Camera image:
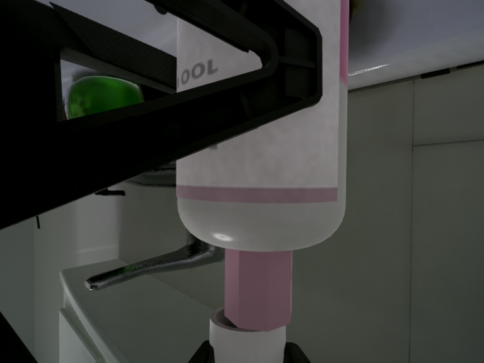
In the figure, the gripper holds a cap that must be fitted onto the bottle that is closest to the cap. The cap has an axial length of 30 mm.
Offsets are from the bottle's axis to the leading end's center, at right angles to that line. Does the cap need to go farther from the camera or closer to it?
Closer to the camera, by 12 mm.

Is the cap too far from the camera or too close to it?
Too far from the camera, by 12 mm.

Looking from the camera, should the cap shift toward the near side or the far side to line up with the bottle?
Near side

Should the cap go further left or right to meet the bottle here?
right

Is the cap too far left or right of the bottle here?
left

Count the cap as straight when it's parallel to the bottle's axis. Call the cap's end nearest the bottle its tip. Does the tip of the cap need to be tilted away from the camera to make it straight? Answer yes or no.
no
